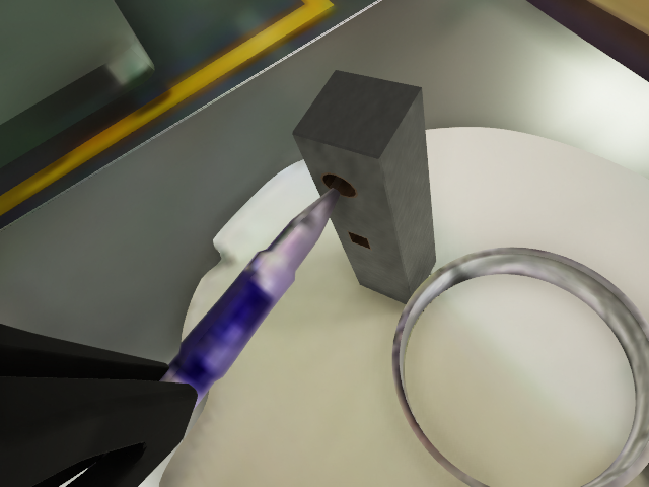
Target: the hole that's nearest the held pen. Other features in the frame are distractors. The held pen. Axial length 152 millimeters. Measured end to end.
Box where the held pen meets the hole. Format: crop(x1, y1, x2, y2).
crop(240, 150, 400, 310)
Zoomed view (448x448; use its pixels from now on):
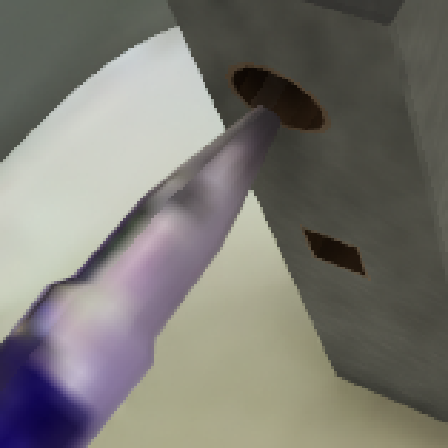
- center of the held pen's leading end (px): (269,114)
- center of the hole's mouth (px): (278,100)
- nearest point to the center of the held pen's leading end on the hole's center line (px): (268,115)
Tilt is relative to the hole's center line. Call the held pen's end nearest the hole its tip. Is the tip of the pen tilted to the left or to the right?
The tip is tilted to the right.
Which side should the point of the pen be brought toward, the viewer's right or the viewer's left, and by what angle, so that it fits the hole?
The viewer's left, 6°
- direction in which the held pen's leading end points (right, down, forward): [0.58, -0.77, 0.26]
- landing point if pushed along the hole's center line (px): (278,99)
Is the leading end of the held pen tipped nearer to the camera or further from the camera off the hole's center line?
nearer
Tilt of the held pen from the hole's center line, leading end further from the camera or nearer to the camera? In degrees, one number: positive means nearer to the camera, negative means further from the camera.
+3
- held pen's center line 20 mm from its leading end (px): (143,274)
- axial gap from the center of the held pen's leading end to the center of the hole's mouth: 2 mm
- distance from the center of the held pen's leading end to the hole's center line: 0 mm
